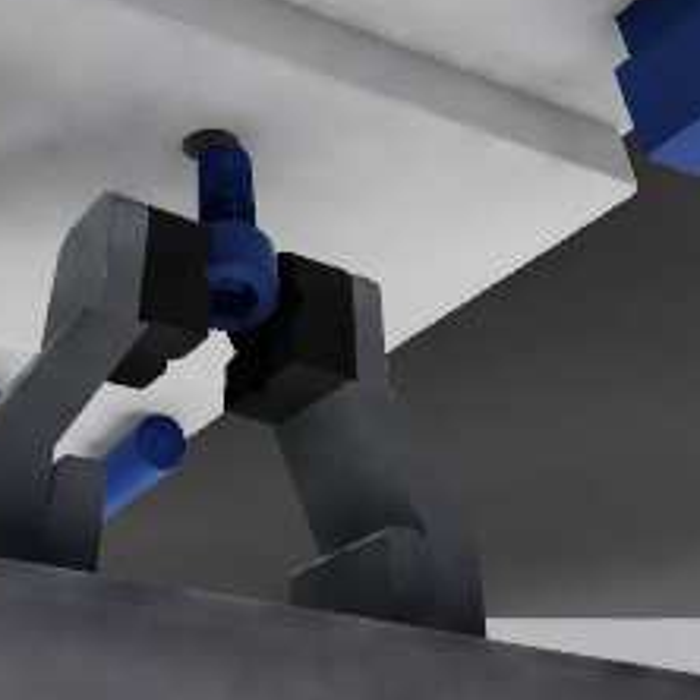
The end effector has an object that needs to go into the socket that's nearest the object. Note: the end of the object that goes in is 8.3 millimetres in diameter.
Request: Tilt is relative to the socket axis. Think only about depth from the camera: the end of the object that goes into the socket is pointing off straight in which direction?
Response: Away from the camera

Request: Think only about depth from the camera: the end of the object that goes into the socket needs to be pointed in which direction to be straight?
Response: Toward the camera

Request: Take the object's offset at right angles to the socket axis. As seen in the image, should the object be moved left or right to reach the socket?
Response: Left

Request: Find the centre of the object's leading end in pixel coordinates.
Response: (224, 162)

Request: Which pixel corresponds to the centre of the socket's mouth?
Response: (210, 146)

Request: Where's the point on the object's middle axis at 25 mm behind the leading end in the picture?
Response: (228, 279)

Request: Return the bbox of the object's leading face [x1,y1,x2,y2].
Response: [197, 141, 251, 183]

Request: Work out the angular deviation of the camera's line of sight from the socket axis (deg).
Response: 55 degrees

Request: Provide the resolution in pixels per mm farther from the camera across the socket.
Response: 3.7

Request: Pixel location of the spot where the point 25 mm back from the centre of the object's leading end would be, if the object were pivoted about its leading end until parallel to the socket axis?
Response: (230, 313)

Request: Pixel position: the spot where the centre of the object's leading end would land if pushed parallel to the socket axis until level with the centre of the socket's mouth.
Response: (223, 144)
